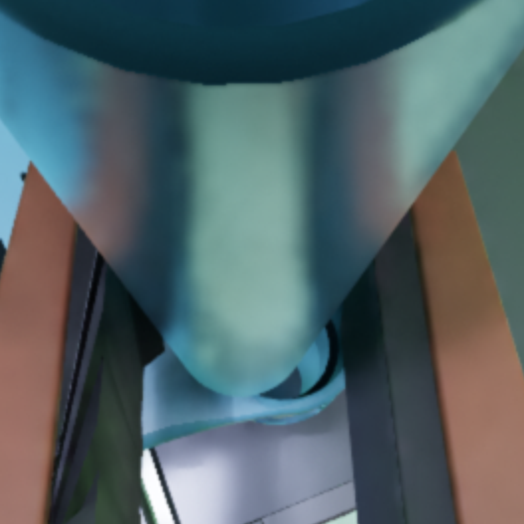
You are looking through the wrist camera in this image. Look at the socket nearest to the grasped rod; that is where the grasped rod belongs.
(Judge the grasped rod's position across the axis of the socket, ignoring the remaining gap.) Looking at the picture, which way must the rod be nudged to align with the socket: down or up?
Up
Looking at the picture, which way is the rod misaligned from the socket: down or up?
Down
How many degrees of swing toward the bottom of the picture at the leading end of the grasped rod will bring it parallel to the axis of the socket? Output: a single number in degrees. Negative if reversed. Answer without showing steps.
1
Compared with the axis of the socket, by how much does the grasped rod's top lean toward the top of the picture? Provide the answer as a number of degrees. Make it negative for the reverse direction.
-1
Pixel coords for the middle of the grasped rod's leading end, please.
[240, 331]
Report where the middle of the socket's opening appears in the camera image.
[282, 327]
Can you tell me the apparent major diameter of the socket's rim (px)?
143 px
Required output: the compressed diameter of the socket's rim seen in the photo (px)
139 px
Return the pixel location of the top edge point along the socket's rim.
[281, 258]
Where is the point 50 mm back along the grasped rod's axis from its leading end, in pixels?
[239, 237]
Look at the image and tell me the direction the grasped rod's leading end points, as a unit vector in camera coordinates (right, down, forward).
[0.00, 0.25, 0.97]
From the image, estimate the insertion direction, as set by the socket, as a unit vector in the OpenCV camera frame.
[0.00, 0.27, 0.96]
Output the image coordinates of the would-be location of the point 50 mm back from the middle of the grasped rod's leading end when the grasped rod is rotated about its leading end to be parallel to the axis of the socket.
[242, 226]
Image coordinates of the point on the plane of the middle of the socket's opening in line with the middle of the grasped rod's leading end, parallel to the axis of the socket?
[240, 333]
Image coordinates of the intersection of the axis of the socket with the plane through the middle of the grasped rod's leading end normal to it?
[283, 324]
